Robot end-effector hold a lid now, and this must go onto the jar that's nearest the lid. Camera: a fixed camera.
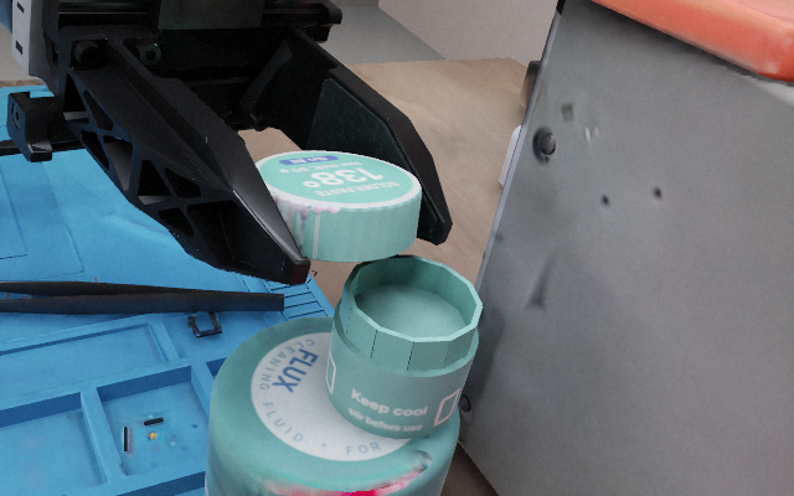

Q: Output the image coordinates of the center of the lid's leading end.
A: x=331, y=227
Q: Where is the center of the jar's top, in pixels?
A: x=414, y=295
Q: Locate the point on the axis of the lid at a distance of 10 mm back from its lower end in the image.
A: x=335, y=185
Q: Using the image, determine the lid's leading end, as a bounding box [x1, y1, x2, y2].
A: [245, 197, 415, 263]
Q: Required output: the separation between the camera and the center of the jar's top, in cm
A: 18.5 cm
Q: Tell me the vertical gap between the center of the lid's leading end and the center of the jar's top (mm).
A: 11.9
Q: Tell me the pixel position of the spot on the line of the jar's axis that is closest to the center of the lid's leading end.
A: x=424, y=253
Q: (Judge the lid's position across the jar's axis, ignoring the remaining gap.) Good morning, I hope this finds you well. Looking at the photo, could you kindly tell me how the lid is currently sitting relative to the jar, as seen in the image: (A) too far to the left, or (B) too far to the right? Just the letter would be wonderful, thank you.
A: A
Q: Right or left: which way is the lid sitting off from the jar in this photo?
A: left
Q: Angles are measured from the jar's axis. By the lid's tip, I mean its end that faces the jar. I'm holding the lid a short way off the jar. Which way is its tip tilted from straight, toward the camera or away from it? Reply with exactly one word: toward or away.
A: toward
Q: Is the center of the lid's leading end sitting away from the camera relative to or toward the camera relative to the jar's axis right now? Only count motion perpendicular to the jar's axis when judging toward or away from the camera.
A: Away
